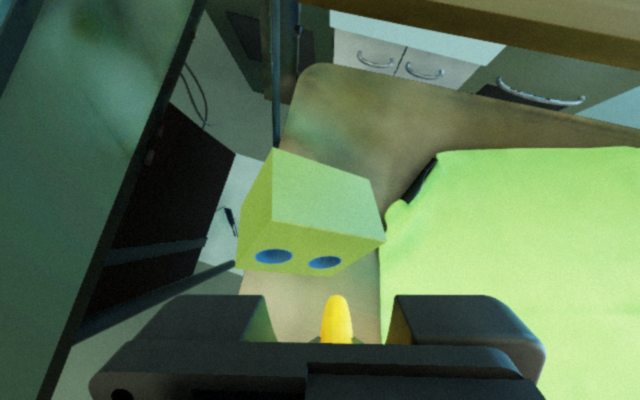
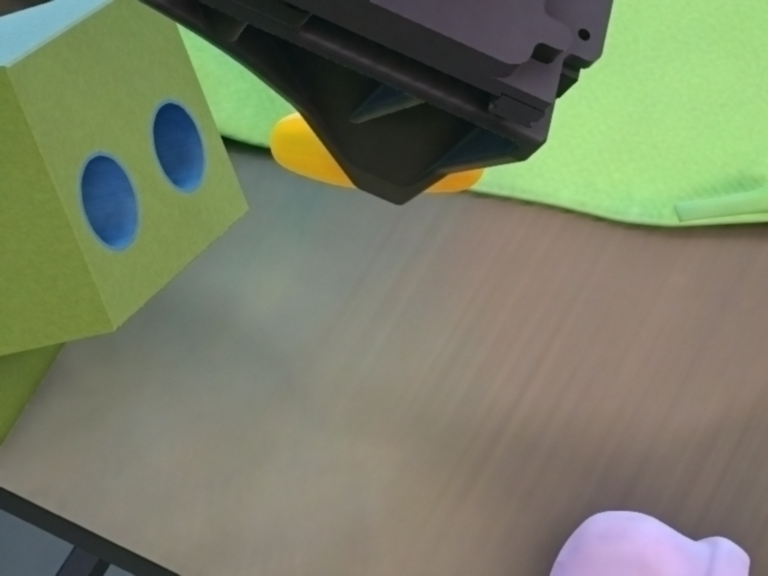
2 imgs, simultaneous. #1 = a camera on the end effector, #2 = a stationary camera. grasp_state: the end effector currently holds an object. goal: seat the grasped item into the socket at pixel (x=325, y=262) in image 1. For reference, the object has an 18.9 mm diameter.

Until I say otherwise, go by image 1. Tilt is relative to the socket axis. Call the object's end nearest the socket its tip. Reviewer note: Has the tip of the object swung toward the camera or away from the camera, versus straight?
The tip has swung 14° toward the camera.

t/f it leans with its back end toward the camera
false

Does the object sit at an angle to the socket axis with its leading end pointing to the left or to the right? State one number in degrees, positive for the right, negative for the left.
9

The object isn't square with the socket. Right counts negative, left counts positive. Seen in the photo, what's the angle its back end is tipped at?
9°

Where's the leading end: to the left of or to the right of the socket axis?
right

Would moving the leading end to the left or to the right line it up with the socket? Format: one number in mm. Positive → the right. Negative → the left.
-5

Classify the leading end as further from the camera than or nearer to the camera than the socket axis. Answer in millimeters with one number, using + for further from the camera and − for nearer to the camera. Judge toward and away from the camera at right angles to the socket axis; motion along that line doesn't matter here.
11

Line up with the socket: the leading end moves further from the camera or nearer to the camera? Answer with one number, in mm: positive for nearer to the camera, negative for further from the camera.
11

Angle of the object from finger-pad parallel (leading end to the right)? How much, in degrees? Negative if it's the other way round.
2
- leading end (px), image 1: (336, 295)
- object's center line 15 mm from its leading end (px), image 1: (336, 322)
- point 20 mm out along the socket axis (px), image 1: (329, 296)
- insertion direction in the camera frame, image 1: [-0.11, -0.81, 0.58]
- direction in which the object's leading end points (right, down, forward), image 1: [0.04, -0.93, 0.36]
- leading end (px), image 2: (273, 140)
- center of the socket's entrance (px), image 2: (178, 146)
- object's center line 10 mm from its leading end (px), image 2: (314, 143)
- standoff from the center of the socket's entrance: 17 mm
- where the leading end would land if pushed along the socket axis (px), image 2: (209, 157)
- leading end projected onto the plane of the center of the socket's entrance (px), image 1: (333, 267)
